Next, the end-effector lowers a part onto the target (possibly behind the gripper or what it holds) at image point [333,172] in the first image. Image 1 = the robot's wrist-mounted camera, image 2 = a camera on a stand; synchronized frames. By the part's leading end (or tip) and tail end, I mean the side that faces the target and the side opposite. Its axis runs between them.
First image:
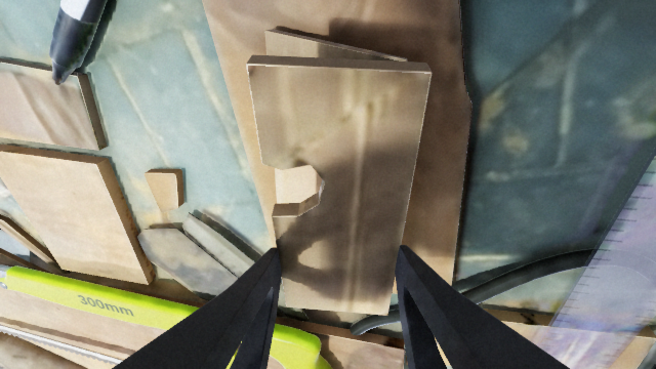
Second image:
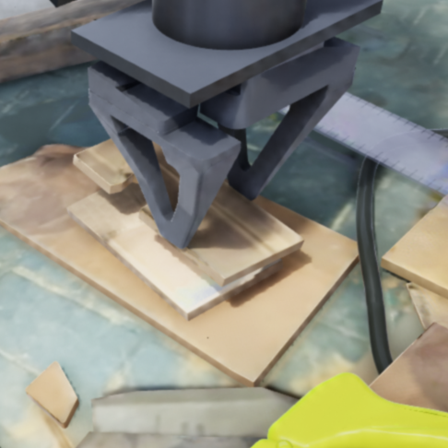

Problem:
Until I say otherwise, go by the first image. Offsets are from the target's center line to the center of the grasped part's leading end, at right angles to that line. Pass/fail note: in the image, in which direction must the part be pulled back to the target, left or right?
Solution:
Left
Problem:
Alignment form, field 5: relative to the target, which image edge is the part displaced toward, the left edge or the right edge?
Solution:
Right edge
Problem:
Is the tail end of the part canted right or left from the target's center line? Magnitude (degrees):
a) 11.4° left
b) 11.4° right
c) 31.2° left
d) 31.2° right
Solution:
b
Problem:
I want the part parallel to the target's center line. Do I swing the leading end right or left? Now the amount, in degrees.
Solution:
11.4° right
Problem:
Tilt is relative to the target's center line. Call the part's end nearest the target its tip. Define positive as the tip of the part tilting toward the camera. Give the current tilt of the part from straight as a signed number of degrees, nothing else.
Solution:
1.7
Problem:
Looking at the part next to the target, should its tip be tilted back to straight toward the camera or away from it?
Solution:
Its tip should be tilted back away from the camera.
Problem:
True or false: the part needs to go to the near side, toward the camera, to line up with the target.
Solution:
True
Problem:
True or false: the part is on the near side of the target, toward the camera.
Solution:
False
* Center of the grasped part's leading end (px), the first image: (338, 213)
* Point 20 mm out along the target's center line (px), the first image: (322, 197)
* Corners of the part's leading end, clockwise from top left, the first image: (250, 56), (429, 54), (387, 301), (288, 299)
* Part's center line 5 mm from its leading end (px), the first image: (338, 223)
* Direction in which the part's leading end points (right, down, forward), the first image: [0.03, -0.58, 0.81]
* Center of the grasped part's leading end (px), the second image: (179, 203)
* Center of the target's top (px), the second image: (166, 231)
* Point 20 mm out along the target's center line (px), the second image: (162, 204)
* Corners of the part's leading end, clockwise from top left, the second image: (72, 164), (140, 130), (300, 247), (228, 293)
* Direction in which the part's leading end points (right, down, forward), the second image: [0.03, 0.73, 0.68]
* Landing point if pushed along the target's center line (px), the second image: (183, 231)
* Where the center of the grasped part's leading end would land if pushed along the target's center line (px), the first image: (347, 185)
